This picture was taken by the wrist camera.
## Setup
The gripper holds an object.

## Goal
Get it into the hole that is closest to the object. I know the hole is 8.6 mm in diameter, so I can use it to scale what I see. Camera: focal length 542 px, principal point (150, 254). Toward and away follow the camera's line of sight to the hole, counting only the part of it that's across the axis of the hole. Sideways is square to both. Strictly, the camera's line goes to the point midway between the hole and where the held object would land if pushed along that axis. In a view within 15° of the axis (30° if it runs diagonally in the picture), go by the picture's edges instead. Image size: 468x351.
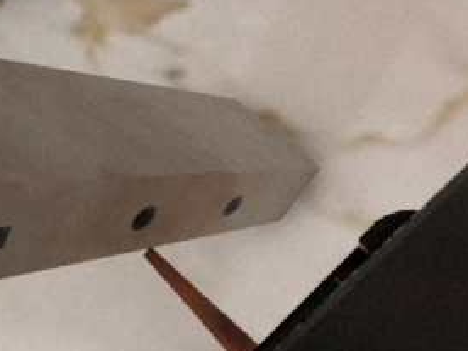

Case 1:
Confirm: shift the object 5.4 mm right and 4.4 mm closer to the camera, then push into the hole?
No. Swing the object's rear end 10 degrees closer to the camera, pivoting on its leading end. Then make that move, and slide it straight in.

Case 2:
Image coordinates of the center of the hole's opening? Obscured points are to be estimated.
(144, 218)

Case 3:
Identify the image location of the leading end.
(146, 250)

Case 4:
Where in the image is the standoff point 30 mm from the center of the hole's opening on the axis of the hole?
(220, 298)

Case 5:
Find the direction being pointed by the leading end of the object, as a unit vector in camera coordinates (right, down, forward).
[-0.68, -0.70, 0.22]

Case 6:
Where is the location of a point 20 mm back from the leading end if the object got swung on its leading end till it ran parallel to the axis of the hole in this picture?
(195, 303)

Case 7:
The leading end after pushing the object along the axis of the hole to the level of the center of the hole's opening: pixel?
(134, 237)

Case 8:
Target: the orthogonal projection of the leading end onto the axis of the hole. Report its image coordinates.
(156, 231)

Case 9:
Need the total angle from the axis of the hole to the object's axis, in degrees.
10

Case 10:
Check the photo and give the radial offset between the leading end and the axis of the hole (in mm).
7.0
